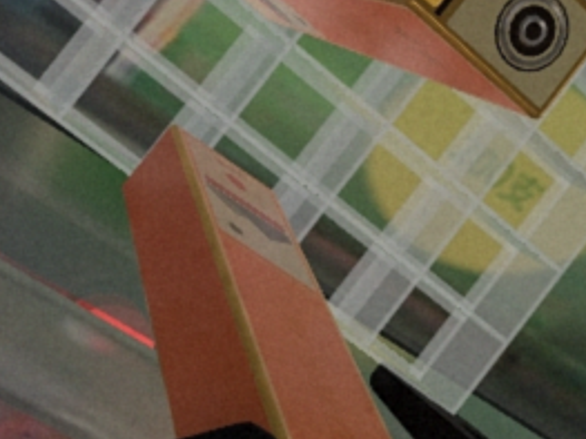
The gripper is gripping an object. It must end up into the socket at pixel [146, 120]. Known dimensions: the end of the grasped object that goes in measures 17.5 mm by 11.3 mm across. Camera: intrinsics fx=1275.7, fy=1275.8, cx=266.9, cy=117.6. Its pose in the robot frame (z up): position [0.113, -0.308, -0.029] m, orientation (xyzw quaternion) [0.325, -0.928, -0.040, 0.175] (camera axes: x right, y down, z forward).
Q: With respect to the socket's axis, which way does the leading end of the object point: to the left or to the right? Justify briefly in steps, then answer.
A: Leading end at x=198, y=189
50 mm back along its center line: x=274, y=406
If it were straight, that would be at x=332, y=319
The difference has a component of 54.2 px to the left
At about 10.19 px/mm, that's 54.2 / 10.19 = 5.3 mm
Its back end leans asin(5.3 / 50) = 6° that way, so its leading end points to the right
Answer: Right
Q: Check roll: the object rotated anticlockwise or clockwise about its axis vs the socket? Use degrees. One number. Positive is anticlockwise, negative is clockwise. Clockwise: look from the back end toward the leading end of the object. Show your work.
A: Across its leading end, its midline runs from x=171, y=222 to x=225, y=156
Matched to the socket, that would run from x=170, y=220 to x=227, y=158
So it's rolled about 3° anticlockwise
Answer: 3
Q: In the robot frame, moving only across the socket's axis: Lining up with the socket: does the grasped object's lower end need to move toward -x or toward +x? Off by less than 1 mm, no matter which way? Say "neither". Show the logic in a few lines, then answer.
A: Move to the right ≈ -4.3 mm, along [-0.76, -0.65, 0.00]
Move toward the bottom of the picture ≈ -7.2 mm, along [-0.65, 0.76, 0.00]
x: -4.3 × -0.76 + -7.2 × -0.65 = 7.9 mm
Answer: +x
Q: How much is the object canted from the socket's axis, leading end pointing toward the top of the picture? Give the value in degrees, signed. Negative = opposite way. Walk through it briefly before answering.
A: Leading end at x=198, y=189
50 mm back along its center line: x=274, y=406
If it were straight, that would be at x=332, y=319
The difference has a component of 85.3 px toward the bottom of the picture
At about 10.08 px/mm, that's 85.3 / 10.08 = 8.5 mm
Its back end leans asin(8.5 / 50) = 10° that way, so its leading end points toward the top of the picture
Answer: 10
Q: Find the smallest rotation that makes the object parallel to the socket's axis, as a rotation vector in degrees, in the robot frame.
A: [11, 2, 0]
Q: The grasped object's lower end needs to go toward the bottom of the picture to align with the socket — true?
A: No
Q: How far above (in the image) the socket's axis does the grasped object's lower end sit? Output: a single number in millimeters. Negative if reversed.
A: -7.2
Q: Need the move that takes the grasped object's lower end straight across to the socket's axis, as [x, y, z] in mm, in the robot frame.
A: [8.0, -2.7, 0.0]
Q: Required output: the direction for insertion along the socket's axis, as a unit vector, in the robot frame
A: [0.00, 0.00, -1.00]
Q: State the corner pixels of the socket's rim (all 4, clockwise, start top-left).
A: x=123, y=41, x=226, y=122, x=167, y=197, x=62, y=118
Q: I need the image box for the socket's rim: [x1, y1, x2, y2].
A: [62, 41, 226, 197]
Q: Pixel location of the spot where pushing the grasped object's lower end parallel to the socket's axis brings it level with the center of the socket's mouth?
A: x=178, y=169
